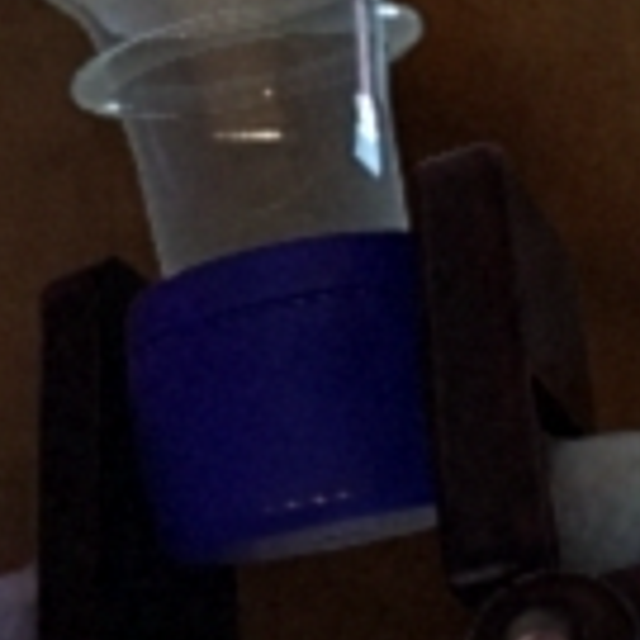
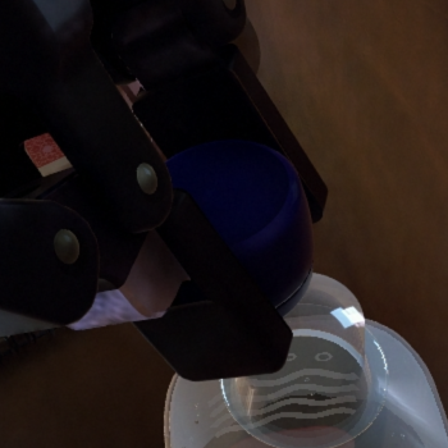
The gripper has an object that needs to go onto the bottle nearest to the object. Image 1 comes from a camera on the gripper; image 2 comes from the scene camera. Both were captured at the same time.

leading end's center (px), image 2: [236, 276]
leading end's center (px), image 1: [292, 280]
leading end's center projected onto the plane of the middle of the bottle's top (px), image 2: [237, 288]
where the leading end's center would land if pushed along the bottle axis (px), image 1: [283, 235]
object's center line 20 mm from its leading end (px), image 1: [337, 514]
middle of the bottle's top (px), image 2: [300, 322]
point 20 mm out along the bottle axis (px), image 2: [297, 255]
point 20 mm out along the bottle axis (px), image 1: [327, 469]
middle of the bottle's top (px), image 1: [286, 255]
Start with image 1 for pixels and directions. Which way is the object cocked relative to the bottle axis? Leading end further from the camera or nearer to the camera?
further
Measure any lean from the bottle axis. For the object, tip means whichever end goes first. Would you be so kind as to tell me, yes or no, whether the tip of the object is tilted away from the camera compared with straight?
Yes
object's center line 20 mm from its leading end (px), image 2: [214, 200]
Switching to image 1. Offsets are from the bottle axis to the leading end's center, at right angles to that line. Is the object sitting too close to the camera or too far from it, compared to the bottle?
Too close
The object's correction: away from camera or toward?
Away from the camera.
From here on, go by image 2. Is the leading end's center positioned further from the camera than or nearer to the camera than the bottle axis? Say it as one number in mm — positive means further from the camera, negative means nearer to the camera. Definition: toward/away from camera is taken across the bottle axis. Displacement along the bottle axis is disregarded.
8.9
